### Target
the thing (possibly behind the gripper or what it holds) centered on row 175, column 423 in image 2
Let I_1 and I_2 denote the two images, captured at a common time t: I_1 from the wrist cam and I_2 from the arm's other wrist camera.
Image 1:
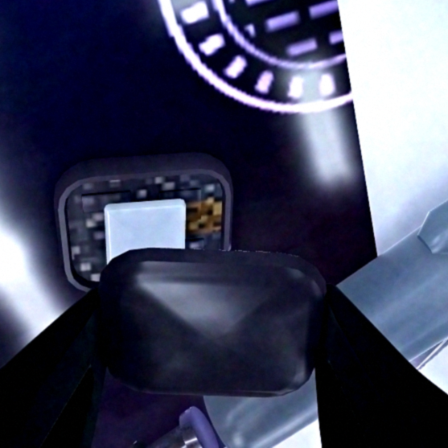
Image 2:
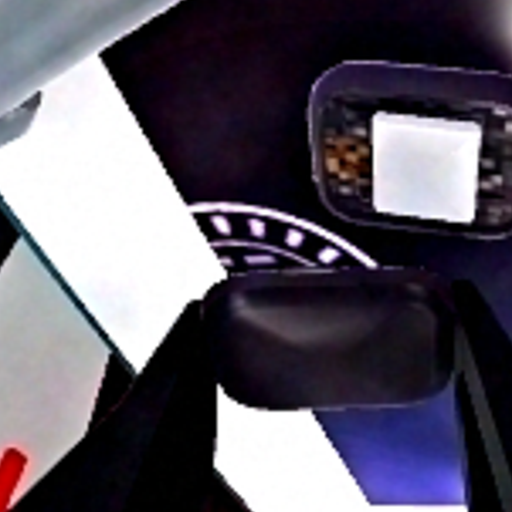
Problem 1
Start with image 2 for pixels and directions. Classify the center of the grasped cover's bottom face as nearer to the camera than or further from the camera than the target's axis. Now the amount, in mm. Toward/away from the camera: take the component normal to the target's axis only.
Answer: further, 9.2 mm
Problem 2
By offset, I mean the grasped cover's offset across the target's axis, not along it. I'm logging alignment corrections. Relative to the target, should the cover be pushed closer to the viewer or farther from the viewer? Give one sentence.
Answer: It should be pushed closer to the viewer.
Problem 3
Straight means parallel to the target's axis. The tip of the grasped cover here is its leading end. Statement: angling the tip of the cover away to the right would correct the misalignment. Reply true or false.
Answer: true
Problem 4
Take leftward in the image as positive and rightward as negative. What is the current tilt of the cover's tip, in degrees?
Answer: 13°
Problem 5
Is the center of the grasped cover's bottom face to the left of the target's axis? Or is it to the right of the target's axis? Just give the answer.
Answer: left
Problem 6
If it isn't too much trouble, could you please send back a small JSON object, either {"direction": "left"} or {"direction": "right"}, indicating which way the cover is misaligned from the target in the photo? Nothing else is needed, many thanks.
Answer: {"direction": "left"}
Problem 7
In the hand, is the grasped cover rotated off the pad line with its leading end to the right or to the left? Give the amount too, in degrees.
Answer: Can't tell exactly from this view: probably between 21° left and 7° right. I'd look again from closer, or from another side.
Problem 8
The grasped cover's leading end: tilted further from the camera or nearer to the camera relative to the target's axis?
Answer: further
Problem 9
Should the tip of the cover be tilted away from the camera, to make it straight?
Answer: No
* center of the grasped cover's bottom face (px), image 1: (212, 321)
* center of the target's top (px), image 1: (146, 247)
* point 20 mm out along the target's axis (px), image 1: (153, 302)
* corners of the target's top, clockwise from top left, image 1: (103, 209), (187, 203), (185, 280), (107, 289)
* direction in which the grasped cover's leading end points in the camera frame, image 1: [0.00, -0.43, 0.90]
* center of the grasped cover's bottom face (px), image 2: (331, 337)
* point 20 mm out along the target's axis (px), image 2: (405, 251)
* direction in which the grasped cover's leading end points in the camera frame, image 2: [0.01, -0.65, 0.76]
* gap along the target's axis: 35.4 mm
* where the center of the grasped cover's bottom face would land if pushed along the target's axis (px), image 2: (372, 197)
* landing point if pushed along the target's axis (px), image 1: (186, 219)
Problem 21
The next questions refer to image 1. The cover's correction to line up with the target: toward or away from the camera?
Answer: Away
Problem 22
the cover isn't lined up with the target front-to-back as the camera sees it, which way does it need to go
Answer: back, away from the camera
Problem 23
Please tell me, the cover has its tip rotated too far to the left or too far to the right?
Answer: Too far to the right.
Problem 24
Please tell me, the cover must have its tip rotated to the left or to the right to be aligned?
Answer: To the left.
